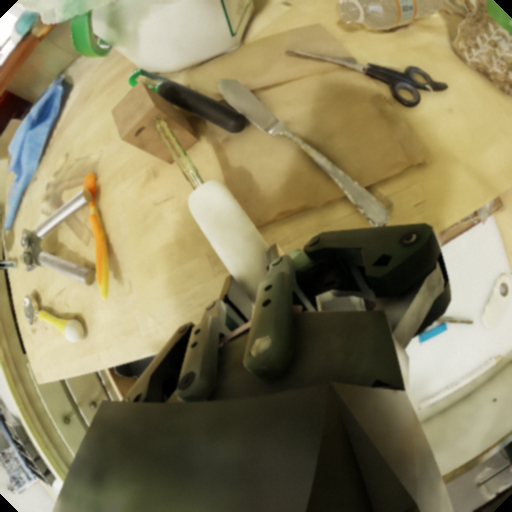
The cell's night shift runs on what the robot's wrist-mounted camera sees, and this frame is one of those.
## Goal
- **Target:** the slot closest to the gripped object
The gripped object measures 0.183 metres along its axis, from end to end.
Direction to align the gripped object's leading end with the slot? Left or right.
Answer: Left

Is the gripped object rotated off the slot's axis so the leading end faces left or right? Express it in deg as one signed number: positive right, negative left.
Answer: -4

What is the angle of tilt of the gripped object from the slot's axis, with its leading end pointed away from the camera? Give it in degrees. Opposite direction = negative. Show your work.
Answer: If it were straight, the gripped object would be seen about 41° from end-on
It's seen about 52° from end-on
Its back end leans 52 - 41 = 11° farther from the camera, so its leading end points closer to the camera
Answer: -11

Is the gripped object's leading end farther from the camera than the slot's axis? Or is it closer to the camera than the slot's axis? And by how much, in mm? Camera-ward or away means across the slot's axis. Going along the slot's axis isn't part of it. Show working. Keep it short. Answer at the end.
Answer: Leading end at x=154, y=118, slot at x=139, y=131
Gap along the axis ≈ 3.5 mm
Pushed straight in, it lands at x=153, y=115
Its miss has a component of 7.2 px closer to the camera
Scale that way ≈ 0.92 px/mm
Offset = 7.2 / 0.92 = 7.8 mm
Answer: Closer, 7.8 mm
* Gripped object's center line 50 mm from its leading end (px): x=186, y=165
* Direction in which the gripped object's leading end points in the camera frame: [-0.56, -0.83, -0.05]
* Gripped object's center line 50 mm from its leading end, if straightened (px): x=178, y=161
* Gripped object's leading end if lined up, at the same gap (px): x=140, y=133
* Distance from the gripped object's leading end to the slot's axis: 16.6 mm
